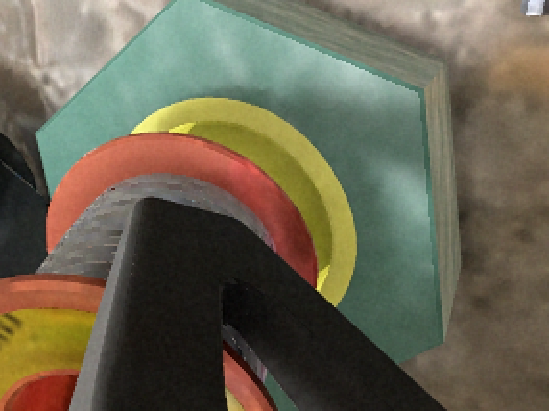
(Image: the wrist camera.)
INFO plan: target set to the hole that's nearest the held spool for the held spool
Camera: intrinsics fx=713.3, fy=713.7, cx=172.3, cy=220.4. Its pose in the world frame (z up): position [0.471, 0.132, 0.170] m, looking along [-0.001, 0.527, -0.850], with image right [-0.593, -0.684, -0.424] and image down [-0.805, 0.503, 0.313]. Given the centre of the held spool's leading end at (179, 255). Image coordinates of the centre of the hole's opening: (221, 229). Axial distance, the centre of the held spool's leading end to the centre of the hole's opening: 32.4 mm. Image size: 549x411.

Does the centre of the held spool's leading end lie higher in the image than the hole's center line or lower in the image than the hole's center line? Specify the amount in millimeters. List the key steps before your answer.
Leading end at (179, 255), hole at (221, 229)
Gap along the axis ≈ 32.4 mm
Pushed straight in, it lands at (243, 200)
Its miss has a component of 32.5 px toward the top of the picture
Scale that way ≈ 4.44 px/mm
Offset = 32.5 / 4.44 = 7.3 mm
Answer: higher, 7.3 mm
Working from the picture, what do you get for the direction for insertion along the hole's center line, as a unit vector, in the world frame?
[0.00, 0.00, -1.00]
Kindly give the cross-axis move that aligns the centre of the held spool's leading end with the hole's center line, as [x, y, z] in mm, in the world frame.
[-2.4, 8.5, 0.0]
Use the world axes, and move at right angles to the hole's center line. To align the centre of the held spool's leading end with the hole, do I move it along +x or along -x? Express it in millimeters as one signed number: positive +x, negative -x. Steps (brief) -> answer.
Move right ≈ -4.9 mm, along [-0.65, -0.76, 0.00]
Move toward the bottom of the picture ≈ 7.3 mm, along [-0.76, 0.65, 0.00]
x: -4.9 × -0.65 + 7.3 × -0.76 = -2.4 mm
Answer: -2.4
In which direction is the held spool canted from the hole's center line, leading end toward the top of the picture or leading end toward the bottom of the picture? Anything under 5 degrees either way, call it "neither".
up
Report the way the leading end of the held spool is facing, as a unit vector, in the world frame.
[0.25, 0.02, -0.97]
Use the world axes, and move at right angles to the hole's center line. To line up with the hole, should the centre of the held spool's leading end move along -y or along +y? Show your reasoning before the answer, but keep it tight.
Move right ≈ -4.9 mm, along [-0.65, -0.76, 0.00]
Move toward the bottom of the picture ≈ 7.3 mm, along [-0.76, 0.65, 0.00]
y: -4.9 × -0.76 + 7.3 × 0.65 = 8.5 mm
Answer: +y
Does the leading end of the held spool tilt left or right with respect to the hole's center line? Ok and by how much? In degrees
left, 10 degrees
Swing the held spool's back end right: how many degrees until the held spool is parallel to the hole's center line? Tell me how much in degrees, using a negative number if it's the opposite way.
-10
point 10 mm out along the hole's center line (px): (203, 245)
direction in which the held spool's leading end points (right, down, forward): [0.25, -0.49, 0.83]
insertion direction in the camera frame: [0.42, -0.31, 0.85]
